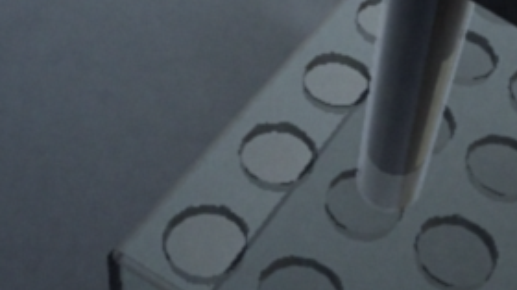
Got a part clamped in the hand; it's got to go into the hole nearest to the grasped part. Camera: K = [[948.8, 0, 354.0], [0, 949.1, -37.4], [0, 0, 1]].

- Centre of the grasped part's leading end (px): [389, 181]

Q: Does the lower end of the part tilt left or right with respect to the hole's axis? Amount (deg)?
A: Right, 1°

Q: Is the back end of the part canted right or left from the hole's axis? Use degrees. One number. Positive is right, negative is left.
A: -1

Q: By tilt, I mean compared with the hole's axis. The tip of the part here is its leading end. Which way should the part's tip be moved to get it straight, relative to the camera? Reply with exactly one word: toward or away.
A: toward

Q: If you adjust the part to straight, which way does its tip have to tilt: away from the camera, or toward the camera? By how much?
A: Toward the camera, 13 degrees
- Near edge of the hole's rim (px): [356, 233]
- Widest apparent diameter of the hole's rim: 77 px
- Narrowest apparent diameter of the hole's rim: 64 px

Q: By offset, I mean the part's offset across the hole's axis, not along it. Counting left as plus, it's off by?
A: -3 mm

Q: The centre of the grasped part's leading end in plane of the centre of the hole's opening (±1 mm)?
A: No
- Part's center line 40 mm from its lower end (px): [419, 37]
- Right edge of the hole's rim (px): [402, 209]
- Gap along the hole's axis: 0.8 cm

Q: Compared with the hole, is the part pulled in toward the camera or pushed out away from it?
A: Pulled in
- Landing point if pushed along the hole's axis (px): [381, 212]
